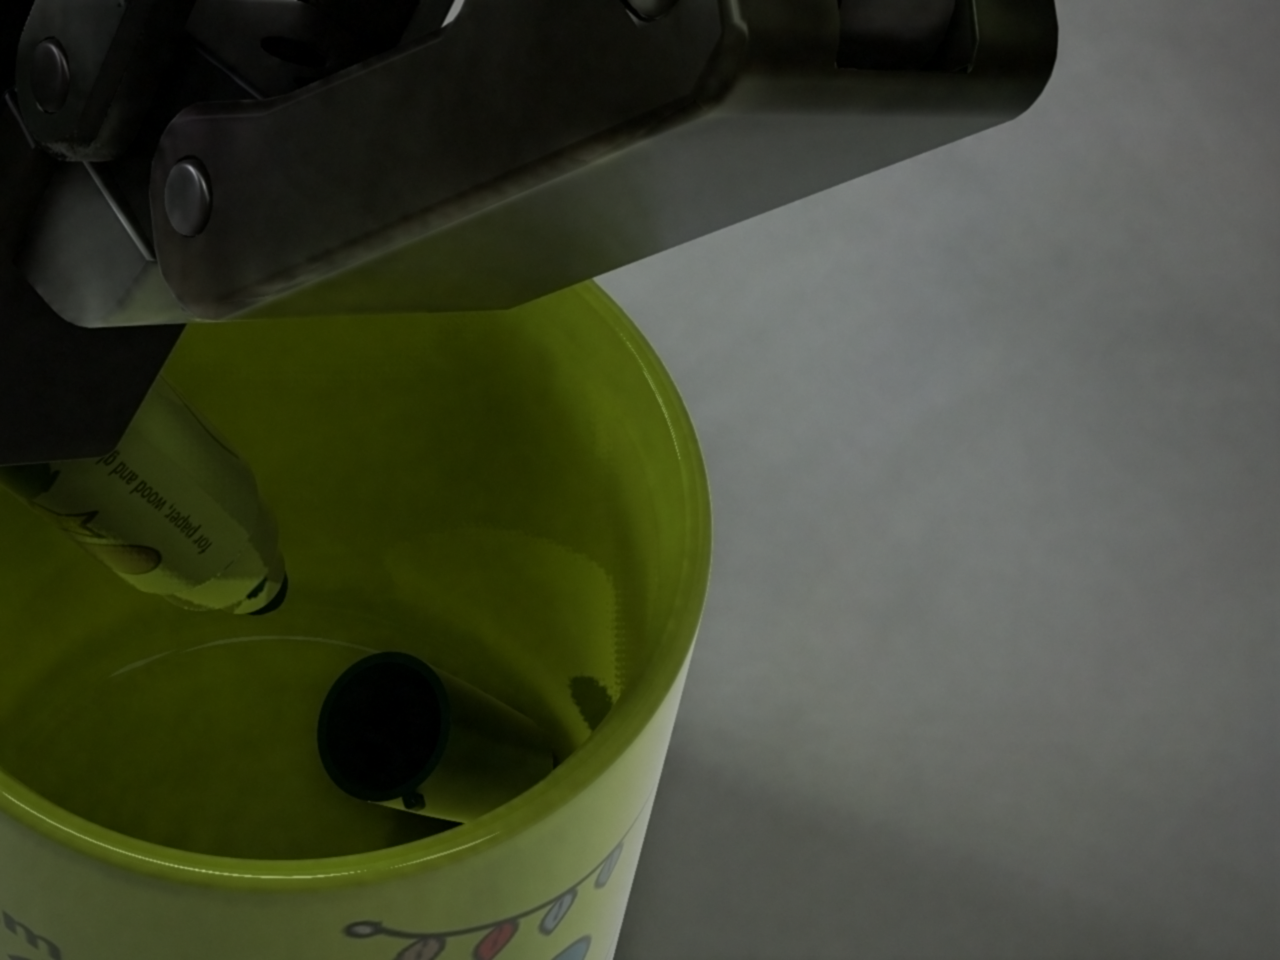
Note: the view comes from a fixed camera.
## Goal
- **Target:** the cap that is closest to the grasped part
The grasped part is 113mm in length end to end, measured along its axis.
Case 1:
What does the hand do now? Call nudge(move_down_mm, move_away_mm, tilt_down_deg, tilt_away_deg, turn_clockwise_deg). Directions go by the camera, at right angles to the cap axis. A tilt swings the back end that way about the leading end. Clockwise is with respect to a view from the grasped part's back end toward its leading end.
nudge(8.7, 3.0, 9, 6, 0)
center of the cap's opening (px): (383, 726)
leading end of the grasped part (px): (271, 597)
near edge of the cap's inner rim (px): (435, 747)
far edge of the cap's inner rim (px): (331, 705)
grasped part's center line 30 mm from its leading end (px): (156, 493)
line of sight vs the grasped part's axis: 30°
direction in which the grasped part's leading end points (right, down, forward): [0.26, 0.37, 0.89]
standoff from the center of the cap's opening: 35.7 mm
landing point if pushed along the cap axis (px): (431, 664)
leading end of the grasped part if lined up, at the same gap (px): (218, 665)
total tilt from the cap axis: 11°
